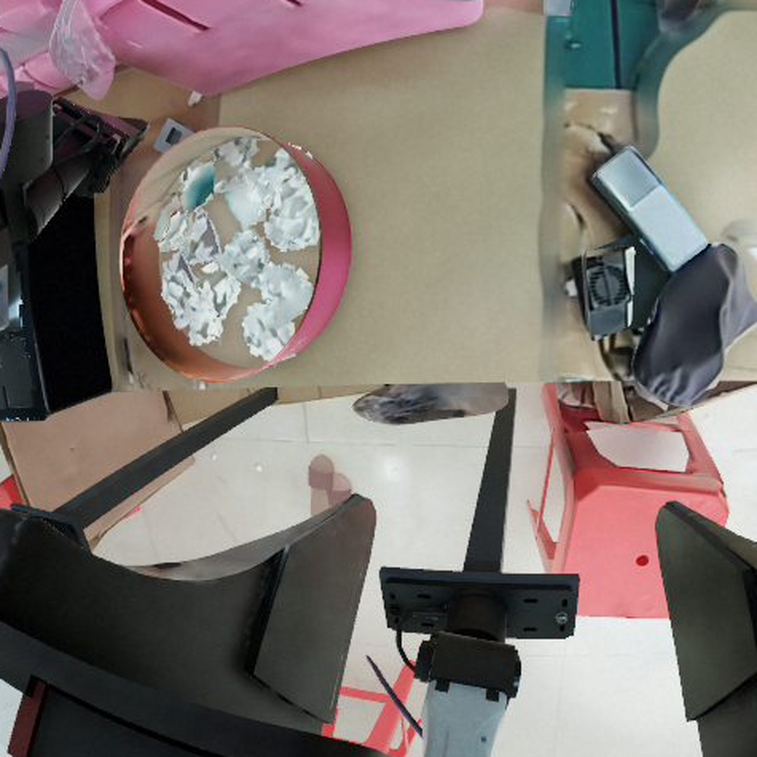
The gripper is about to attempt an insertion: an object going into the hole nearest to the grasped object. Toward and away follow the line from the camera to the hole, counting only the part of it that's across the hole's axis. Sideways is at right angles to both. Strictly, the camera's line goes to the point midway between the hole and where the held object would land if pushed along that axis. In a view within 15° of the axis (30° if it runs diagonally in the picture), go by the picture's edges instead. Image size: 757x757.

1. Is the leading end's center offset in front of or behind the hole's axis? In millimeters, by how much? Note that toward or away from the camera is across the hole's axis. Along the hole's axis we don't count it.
Unclear from this view: somewhere between 4.0 mm in front and 9.0 mm behind. A closer look or another angle would help.

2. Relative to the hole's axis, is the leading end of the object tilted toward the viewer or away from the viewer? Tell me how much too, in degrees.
Can't tell exactly from this view: probably between 5 degrees toward and 28 degrees away. A closer look or another angle would help.

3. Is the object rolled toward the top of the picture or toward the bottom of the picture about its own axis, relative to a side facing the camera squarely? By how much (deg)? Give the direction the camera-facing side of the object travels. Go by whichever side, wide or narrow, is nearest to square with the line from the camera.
Can't tell exactly from this view: probably between 6 degrees down and 37 degrees down. I'd look again from closer, or from another side.

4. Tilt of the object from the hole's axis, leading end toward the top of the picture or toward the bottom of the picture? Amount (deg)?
Hard to tell from this view: somewhere between 23 degrees up and 11 degrees down. I'd look again from closer, or from another side.

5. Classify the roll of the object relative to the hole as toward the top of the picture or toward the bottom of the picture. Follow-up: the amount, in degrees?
Can't tell exactly from this view: somewhere between 18 degrees up and 13 degrees down. A closer look or another angle would help.

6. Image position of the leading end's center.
(141,130)

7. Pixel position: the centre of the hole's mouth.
(174,137)

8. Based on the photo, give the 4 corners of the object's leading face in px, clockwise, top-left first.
(140,119), (150,126), (143,141), (133,134)

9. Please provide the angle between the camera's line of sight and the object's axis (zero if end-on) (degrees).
47 degrees

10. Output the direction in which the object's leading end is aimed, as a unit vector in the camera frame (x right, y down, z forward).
[0.06, -0.30, 0.95]

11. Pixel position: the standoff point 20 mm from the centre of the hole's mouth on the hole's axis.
(164,134)

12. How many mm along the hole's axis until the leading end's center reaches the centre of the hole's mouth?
Unclear from this far: about 19 to 89 mm. A closer look would help.

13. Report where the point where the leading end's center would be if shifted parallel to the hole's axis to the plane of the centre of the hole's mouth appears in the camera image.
(171,138)

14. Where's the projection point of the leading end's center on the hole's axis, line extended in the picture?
(143,129)
